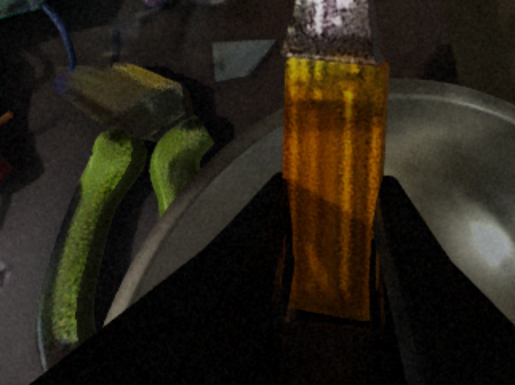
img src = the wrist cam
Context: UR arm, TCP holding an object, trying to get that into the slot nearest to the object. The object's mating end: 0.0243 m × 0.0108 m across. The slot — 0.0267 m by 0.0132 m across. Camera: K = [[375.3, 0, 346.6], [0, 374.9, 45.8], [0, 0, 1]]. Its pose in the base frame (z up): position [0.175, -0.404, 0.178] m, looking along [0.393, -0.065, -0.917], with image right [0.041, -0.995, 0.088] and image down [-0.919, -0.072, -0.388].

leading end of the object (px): (327, 299)
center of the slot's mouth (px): (342, 305)
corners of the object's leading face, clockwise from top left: (293, 276), (373, 294), (367, 327), (279, 306)
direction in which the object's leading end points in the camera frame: [-0.08, 0.99, 0.11]
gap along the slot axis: 4.7 mm
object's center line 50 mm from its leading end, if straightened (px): (341, 110)
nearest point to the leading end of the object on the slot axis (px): (343, 288)
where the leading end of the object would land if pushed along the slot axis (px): (326, 317)

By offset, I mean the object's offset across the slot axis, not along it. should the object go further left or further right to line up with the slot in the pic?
further right

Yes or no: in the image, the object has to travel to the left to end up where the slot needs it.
No

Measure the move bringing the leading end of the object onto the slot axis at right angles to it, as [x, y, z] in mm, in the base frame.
[1.9, -4.4, -3.7]

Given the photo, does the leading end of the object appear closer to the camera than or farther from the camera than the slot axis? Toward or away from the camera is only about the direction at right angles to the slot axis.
closer

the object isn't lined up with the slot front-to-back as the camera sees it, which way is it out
forward, toward the camera

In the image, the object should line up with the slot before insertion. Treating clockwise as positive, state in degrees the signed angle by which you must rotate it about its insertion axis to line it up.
-8°

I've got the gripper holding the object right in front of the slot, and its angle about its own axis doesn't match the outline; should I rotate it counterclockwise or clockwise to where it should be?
Rotate it 8° counterclockwise.

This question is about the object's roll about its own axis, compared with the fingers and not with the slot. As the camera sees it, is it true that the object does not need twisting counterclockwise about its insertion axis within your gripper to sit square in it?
No

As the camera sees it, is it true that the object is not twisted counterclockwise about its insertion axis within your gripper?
Yes

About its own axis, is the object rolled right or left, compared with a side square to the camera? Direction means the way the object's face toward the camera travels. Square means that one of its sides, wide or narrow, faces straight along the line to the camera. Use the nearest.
left

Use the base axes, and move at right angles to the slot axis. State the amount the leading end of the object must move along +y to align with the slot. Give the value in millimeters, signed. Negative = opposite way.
-4.4

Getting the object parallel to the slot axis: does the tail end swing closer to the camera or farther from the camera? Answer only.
farther

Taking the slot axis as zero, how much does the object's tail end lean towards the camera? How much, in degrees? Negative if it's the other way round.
3

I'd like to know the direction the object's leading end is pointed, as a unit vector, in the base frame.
[-0.87, 0.00, -0.50]
